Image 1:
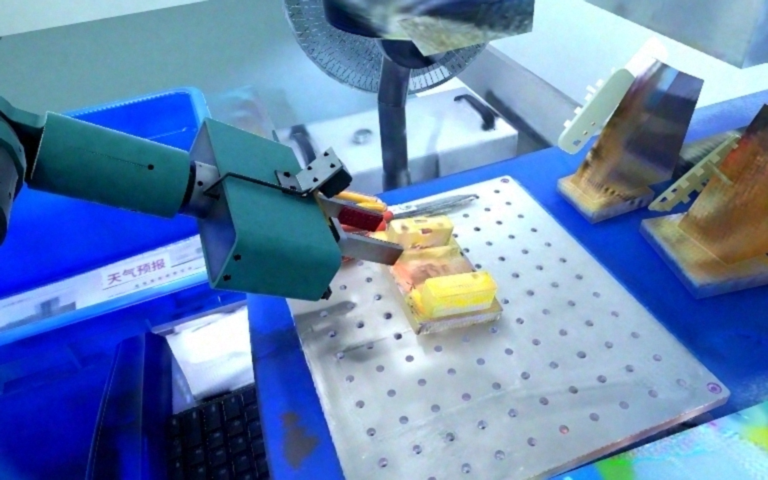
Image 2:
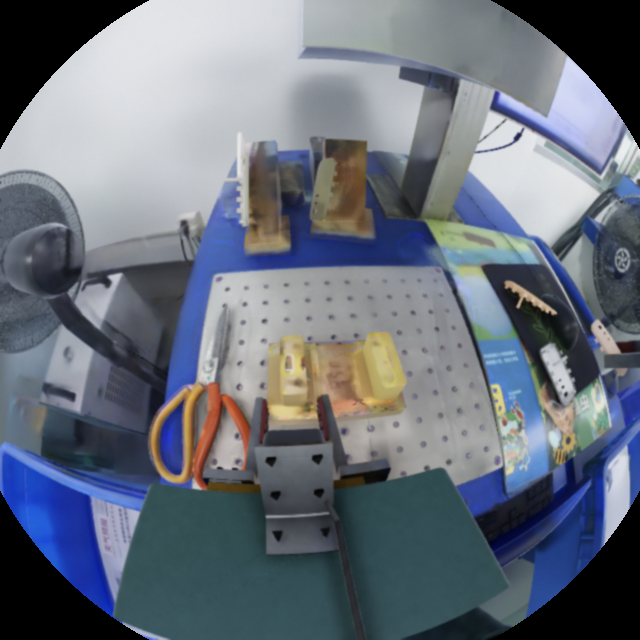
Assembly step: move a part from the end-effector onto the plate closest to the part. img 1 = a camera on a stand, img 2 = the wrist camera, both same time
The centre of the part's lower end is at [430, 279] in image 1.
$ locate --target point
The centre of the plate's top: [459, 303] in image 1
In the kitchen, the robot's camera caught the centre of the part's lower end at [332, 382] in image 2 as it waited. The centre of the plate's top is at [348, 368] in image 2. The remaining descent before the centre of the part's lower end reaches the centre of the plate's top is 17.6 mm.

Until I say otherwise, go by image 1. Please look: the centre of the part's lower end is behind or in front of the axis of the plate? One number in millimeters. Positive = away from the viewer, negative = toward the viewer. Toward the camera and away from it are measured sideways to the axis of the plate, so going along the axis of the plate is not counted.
9.7

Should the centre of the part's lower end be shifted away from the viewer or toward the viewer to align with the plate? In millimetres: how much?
Toward, 9.7 mm

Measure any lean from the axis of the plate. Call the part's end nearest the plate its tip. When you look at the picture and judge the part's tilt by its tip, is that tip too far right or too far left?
The tip is too far left.

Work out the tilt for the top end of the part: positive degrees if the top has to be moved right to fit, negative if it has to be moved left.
-13°

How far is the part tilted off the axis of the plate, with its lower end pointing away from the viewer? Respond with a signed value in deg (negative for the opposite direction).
-2

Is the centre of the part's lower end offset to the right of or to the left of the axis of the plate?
Left

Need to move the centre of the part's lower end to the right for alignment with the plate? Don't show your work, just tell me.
Yes

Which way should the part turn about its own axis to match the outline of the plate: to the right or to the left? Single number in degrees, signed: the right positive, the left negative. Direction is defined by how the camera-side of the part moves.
0
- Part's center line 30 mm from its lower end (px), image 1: [438, 252]
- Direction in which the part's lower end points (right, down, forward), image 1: [-0.16, 0.77, 0.61]
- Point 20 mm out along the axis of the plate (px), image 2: [351, 361]
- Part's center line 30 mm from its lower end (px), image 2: [337, 363]
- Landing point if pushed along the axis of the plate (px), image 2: [331, 388]
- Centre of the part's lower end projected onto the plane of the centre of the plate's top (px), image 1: [430, 294]
